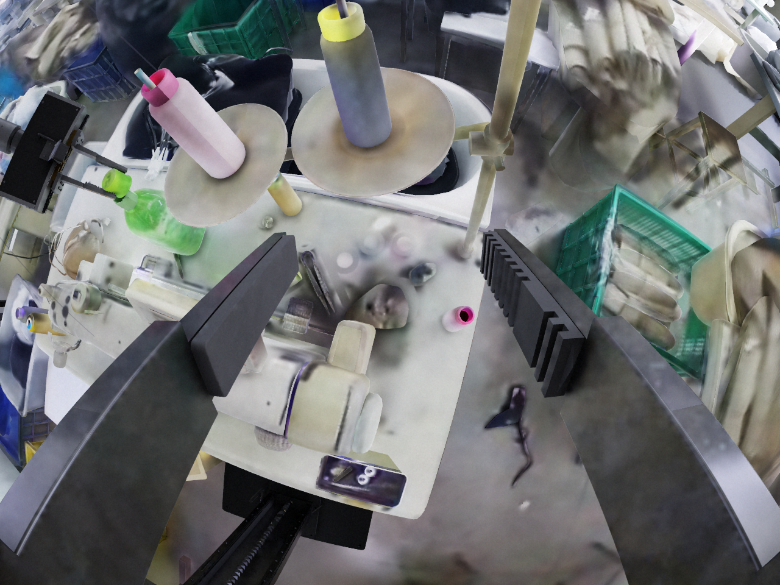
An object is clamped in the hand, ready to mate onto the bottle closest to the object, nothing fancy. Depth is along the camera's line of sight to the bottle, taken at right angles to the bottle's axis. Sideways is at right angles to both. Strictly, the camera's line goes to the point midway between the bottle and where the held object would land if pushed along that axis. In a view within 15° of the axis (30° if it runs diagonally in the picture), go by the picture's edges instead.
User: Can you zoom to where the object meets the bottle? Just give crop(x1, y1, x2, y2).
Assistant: crop(70, 130, 170, 230)
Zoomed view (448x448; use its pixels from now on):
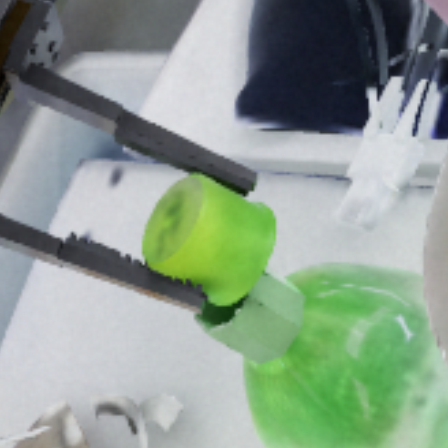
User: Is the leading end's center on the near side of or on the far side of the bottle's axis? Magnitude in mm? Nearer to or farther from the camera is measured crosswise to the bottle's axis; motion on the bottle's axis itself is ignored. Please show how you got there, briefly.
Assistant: Leading end at [240, 254], bottle at [223, 291]
Gap along the axis ≈ 3.2 mm
Pushed straight on, it lands at [246, 258]
Its miss has a component of 3.3 px to the near side
Scale that way ≈ 1.62 px/mm
Offset = 3.3 / 1.62 = 2.0 mm
Answer: Near side, 2.0 mm
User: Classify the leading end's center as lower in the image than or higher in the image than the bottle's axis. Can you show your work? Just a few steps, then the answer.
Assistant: Leading end at [240, 254], bottle at [223, 291]
Gap along the axis ≈ 3.2 mm
Pushed straight on, it lands at [246, 258]
Its miss has a component of 39.8 px toward the top of the picture
Scale that way ≈ 3.0 px/mm
Offset = 39.8 / 3.0 = 13.3 mm
Answer: Higher
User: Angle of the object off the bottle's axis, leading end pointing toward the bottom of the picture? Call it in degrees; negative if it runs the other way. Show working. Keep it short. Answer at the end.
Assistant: Leading end at [240, 254]
30 mm back along its center line: [183, 218]
If it were straight, that would be at [184, 218]
The difference has a component of 1.1 px toward the bottom of the picture
At about 3.15 px/mm, that's 1.1 / 3.15 = 0.3 mm
Its back end leans asin(0.3 / 30) = 1° that way, so its leading end points toward the top of the picture
Answer: -1
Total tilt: 1 degree
